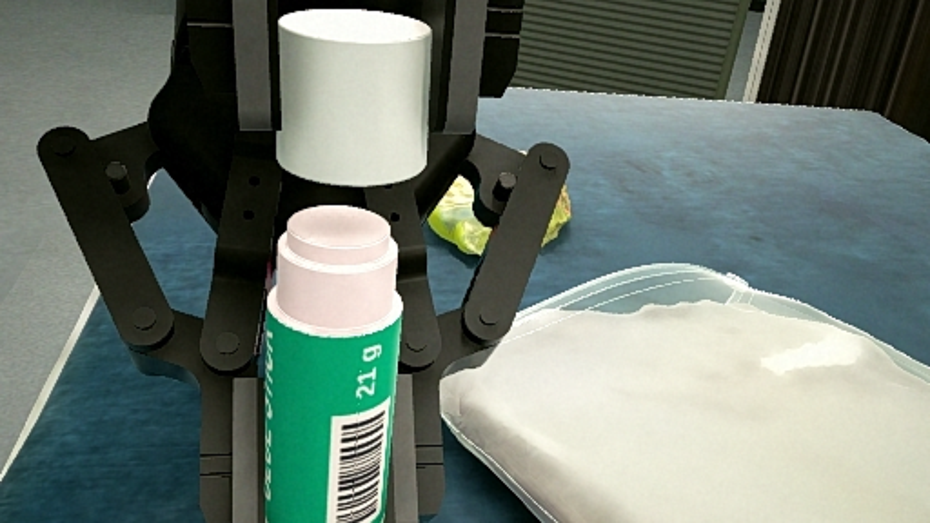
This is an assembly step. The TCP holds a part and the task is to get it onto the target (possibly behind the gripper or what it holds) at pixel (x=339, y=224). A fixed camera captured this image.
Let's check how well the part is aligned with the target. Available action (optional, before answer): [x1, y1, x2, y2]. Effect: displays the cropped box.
[210, 0, 570, 360]
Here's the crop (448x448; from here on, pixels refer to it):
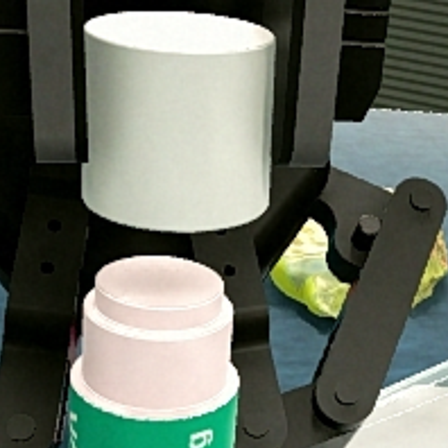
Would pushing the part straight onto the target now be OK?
Not yet. Move the part 1.8 mm left. Then push it straight on.
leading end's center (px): (176, 198)
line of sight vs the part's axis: 70.1°
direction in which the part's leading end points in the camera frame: [-0.08, 0.90, 0.44]
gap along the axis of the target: 13.2 mm
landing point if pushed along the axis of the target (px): (172, 283)
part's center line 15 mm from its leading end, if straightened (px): (181, 95)
